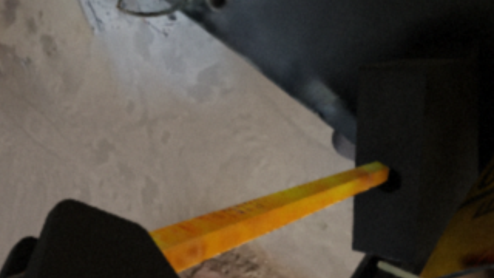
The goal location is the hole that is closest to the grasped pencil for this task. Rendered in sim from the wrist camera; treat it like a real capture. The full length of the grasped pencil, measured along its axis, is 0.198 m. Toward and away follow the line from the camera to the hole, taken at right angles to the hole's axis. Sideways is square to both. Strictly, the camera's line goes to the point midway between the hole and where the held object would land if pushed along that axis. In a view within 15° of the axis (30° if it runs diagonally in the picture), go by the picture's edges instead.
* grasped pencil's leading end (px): (388, 169)
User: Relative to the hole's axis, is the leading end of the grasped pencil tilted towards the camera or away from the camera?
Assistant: away
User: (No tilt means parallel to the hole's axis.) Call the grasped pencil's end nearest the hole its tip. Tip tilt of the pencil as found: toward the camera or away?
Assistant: As found, the tip is tilted 12° away from the camera.
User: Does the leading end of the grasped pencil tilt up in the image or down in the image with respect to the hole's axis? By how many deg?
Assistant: down, 1 degree
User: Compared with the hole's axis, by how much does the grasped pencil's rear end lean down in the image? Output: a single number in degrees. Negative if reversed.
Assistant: -1
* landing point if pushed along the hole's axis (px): (389, 168)
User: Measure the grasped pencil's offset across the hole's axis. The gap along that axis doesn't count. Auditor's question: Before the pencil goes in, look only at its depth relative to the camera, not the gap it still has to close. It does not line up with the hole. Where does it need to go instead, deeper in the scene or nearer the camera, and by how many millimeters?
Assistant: Deeper in the scene, 2.8 mm
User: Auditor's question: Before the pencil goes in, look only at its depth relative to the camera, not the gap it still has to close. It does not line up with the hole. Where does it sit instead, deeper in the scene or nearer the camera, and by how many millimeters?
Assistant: Nearer the camera, 2.8 mm
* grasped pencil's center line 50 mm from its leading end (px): (348, 183)
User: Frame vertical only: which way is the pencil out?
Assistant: Toward the top
